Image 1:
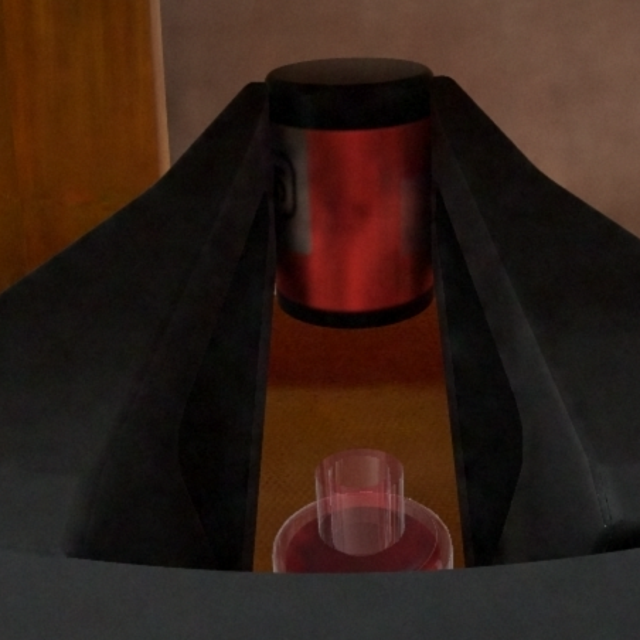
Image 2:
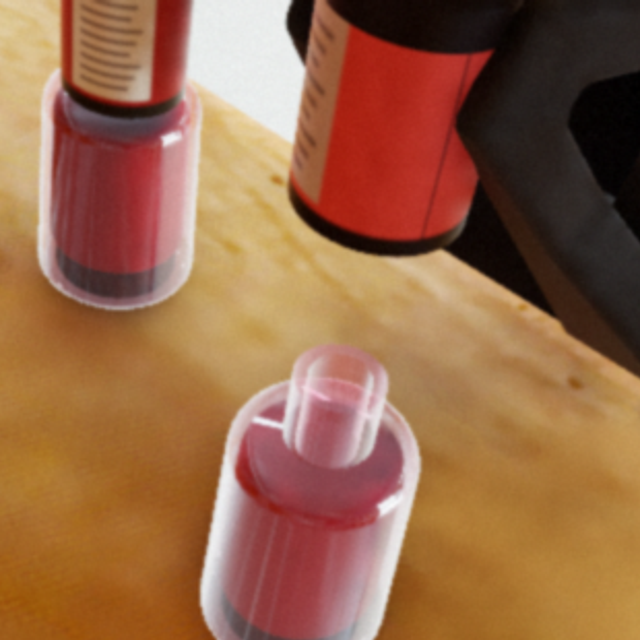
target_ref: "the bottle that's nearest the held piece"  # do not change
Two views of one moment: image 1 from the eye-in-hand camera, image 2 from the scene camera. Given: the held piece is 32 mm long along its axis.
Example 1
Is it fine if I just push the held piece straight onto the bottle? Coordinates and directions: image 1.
Yes. It's lined up and straight, so guide it straight on.
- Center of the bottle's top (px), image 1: [359, 471]
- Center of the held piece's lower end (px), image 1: [355, 294]
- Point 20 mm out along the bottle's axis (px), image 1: [354, 357]
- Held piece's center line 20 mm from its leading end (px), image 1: [351, 157]
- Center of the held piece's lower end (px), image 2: [377, 199]
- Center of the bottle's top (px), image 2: [340, 377]
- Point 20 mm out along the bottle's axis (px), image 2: [365, 265]
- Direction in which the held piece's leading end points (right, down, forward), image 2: [-0.19, 0.70, 0.69]
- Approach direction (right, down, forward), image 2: [-0.18, 0.67, 0.72]
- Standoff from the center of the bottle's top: 30.1 mm
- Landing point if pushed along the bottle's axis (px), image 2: [339, 374]
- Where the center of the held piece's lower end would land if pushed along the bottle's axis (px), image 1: [362, 472]
